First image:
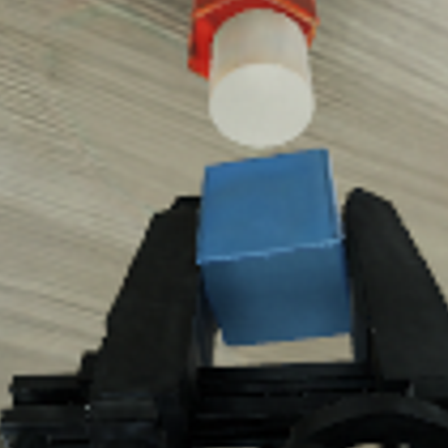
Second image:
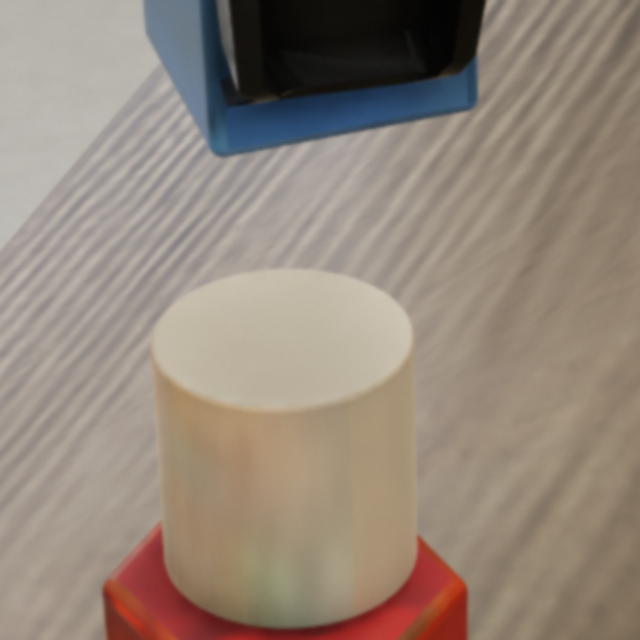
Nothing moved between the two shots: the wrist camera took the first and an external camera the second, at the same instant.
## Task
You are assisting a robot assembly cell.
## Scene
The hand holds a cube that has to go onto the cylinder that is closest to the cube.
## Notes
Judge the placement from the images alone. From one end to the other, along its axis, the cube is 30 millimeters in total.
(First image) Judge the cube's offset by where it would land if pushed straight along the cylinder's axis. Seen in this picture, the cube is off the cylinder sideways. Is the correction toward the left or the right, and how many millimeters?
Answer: Toward the left, 2 mm
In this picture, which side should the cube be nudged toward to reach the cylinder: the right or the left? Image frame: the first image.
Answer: It should be nudged toward the left.
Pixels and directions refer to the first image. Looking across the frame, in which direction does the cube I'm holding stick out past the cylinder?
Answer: To the right.
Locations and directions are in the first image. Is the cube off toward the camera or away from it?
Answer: away
